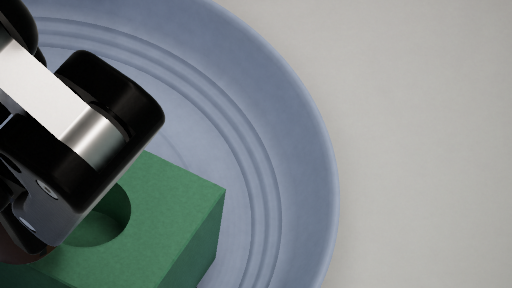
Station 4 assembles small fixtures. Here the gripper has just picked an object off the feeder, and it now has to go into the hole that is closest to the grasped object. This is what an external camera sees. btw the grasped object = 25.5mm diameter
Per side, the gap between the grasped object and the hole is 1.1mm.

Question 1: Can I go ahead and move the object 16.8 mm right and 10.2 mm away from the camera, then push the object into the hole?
Not yet. Tilt the object's upper end 13° right and 8° away from the camera, pivoting on its lower end. Then make that move, and guide it straight in.

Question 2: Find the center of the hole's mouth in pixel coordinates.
(83, 208)

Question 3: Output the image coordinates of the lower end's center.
(25, 226)

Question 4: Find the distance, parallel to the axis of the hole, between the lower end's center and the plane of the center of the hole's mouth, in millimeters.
5.2 mm

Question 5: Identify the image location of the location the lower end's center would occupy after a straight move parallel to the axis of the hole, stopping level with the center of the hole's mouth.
(25, 237)
